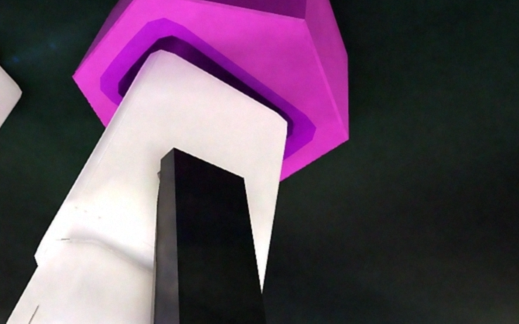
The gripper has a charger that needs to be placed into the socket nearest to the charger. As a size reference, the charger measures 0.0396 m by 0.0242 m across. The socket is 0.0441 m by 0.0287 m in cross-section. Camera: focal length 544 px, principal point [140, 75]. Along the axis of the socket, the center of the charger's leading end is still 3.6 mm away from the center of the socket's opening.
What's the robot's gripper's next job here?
Tilt the charger's tail end 2.7 degrees right and 4.2 degrees away from the camera, pivoting on its leading end. Turn it 9.8 degrees clockwise, as seen from its tail end. Move the charger 2.0 mm away from the camera. Then push it straight in.

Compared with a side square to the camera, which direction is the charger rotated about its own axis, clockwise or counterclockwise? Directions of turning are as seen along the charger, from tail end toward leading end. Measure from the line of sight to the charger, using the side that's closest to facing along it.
Clockwise

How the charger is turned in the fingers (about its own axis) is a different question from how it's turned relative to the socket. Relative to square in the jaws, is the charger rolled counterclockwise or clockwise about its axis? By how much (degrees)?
8.3 degrees counterclockwise
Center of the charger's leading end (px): [203, 112]
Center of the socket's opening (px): [203, 108]
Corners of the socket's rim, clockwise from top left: [167, 27], [305, 126], [234, 175], [109, 90]
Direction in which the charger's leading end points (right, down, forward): [0.31, -0.55, 0.78]
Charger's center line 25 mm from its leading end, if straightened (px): [182, 185]
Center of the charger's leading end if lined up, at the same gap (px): [201, 117]
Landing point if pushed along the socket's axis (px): [206, 103]
